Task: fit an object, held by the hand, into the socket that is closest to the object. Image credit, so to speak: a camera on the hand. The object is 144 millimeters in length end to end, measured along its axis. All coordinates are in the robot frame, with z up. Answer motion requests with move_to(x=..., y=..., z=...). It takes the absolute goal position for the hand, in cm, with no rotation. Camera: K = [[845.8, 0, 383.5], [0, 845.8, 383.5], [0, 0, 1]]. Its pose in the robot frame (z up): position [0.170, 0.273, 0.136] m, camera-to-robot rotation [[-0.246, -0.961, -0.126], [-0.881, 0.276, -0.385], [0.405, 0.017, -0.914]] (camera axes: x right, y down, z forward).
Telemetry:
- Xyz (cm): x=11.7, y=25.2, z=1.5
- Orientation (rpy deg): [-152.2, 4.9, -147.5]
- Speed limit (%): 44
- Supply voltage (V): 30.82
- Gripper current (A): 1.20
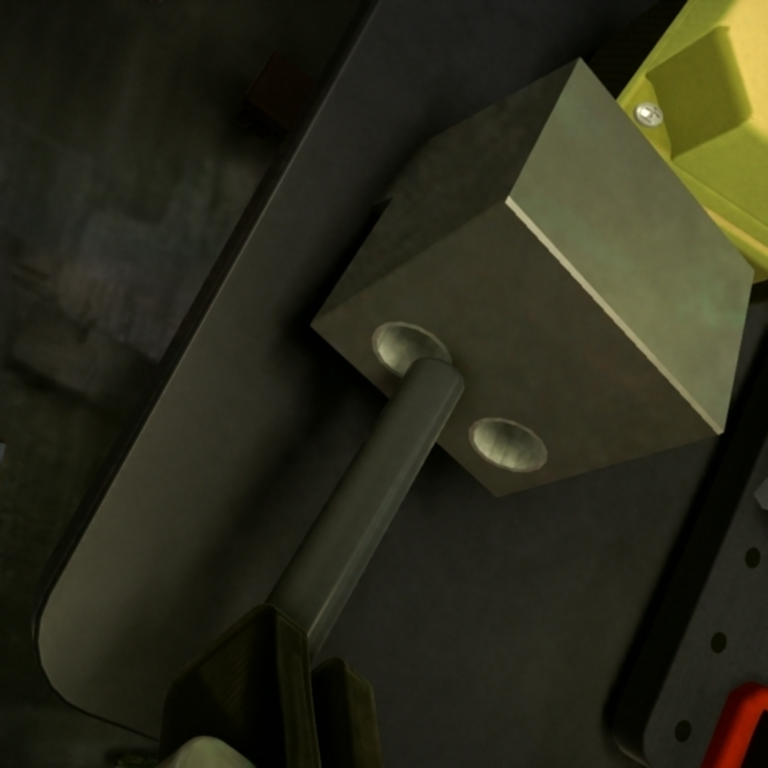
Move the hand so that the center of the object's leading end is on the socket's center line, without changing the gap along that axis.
move_to(x=12.1, y=25.6, z=1.2)
